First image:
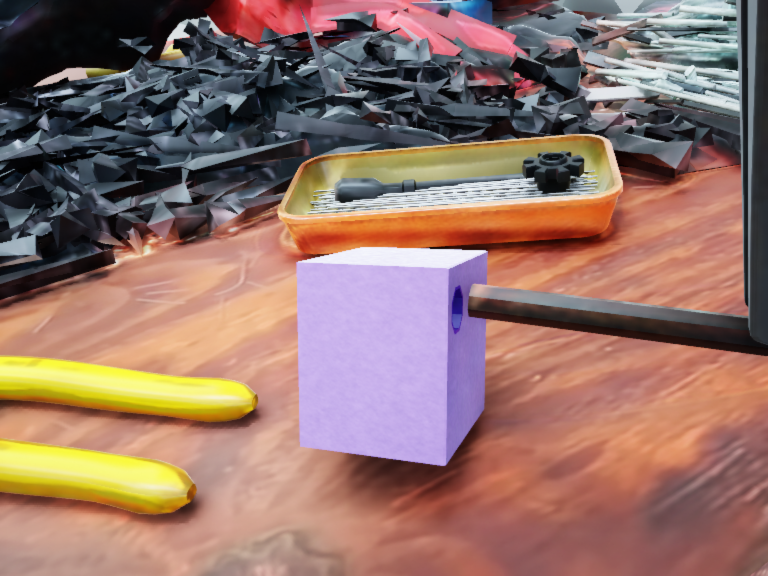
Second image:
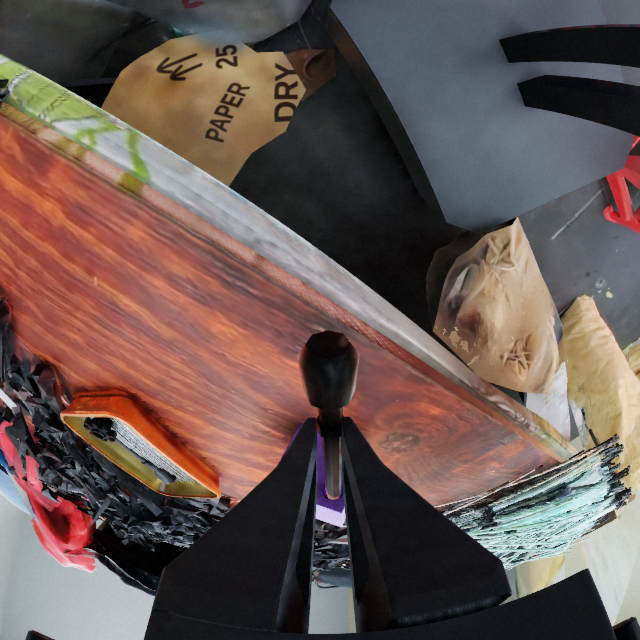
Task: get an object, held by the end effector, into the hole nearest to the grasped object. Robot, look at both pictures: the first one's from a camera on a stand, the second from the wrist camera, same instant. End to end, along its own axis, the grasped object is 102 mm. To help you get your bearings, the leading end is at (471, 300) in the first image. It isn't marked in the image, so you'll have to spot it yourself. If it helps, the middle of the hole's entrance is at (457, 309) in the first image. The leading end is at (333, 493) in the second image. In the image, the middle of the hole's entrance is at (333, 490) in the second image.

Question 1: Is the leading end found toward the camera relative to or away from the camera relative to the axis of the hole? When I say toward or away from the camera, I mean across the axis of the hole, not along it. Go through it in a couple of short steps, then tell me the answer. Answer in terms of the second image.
The second image: leading end at (333, 493), hole at (333, 490)
The first image: leading end at (471, 300), hole at (457, 309)
Let g be the gap along the axis, d the offset away from the second image's camera, and s the offset to the right in the second image
s ≈ 0.1 mm
In the second image it looks -1.6 mm out along the axis: 0.32 g + 0.95 d = -1.6
In the first image it looks 3.0 mm out along the axis: 0.97 g + 0.13 d - 0.19 s = 3.0
Solving: g = 3.5 mm, d = -2.9 mm
Final answer: Toward
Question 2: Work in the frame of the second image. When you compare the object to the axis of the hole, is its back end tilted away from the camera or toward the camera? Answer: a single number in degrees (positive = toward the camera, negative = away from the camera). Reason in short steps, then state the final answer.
Leading end at (333, 493)
50 mm back along its center line: (331, 445)
If it were straight, that would be at (331, 453)
The difference has a component of 8.5 px away from the camera
At about 2.24 px/mm, that's 8.5 / 2.24 = 3.8 mm
Its back end leans asin(3.8 / 50) = 4° that way, so its leading end points toward the camera
Final answer: -4
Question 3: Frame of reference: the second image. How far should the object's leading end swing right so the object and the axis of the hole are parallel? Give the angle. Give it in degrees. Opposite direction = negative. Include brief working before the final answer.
Leading end at (333, 493)
50 mm back along its center line: (331, 445)
If it were straight, that would be at (331, 453)
The difference has a component of 1.1 px right
At about 2.58 px/mm, that's 1.1 / 2.58 = 0.4 mm
Its back end leans asin(0.4 / 50) = 0° that way
Final answer: 0
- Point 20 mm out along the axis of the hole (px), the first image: (545, 314)
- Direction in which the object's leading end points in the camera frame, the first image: [-0.95, -0.12, 0.30]
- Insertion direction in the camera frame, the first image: [-0.94, -0.05, 0.33]
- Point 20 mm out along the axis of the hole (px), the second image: (332, 477)
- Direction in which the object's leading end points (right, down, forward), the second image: [0.05, 0.81, 0.58]
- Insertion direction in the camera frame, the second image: [0.05, 0.77, 0.64]
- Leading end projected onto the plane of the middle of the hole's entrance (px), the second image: (333, 495)
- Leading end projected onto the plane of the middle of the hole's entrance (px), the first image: (456, 299)
